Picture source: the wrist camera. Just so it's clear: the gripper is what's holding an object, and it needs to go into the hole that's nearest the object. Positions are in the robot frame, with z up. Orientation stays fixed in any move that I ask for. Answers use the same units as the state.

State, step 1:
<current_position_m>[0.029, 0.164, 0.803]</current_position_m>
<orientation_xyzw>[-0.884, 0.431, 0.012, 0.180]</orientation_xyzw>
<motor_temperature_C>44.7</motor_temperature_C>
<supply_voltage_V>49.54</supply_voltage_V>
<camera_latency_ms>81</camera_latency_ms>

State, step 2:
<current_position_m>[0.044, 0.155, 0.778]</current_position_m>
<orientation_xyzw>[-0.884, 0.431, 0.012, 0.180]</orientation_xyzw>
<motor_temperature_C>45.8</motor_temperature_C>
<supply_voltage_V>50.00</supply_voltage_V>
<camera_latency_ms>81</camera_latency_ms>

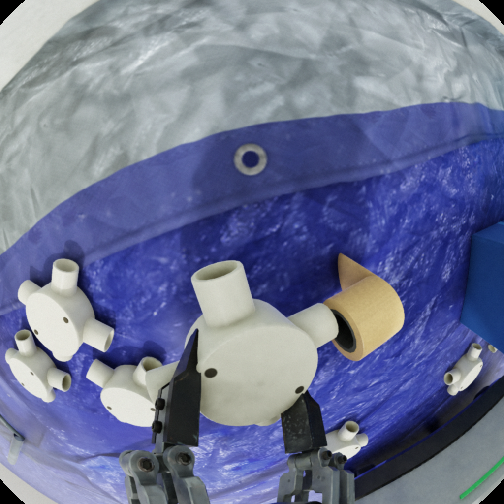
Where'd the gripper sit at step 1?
[0.029, 0.164, 0.803]
